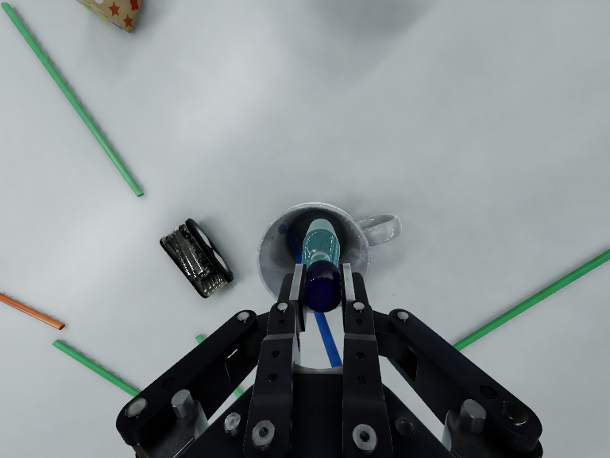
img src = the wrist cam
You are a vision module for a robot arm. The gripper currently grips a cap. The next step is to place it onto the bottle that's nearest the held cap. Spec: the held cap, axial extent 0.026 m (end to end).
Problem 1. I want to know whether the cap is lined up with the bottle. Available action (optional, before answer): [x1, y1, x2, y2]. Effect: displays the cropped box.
[280, 230, 380, 330]
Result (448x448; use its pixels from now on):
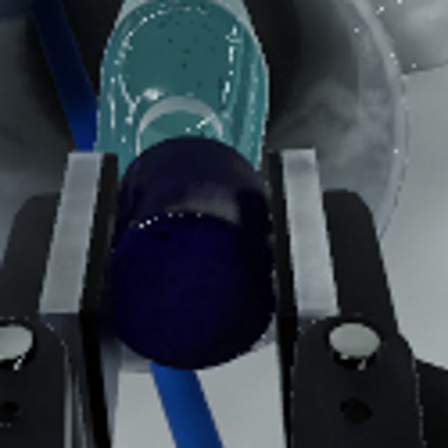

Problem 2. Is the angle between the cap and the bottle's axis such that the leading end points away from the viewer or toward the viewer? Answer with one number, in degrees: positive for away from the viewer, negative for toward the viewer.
-7

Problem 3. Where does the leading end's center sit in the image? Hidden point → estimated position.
(191, 203)

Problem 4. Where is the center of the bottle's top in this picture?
(182, 138)

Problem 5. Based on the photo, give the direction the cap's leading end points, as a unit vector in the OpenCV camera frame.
[0.09, -0.27, 0.96]

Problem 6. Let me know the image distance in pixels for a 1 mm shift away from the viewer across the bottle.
5.4

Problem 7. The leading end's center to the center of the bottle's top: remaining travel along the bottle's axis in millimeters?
34.2 mm

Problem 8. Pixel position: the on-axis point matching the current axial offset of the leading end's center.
(180, 200)
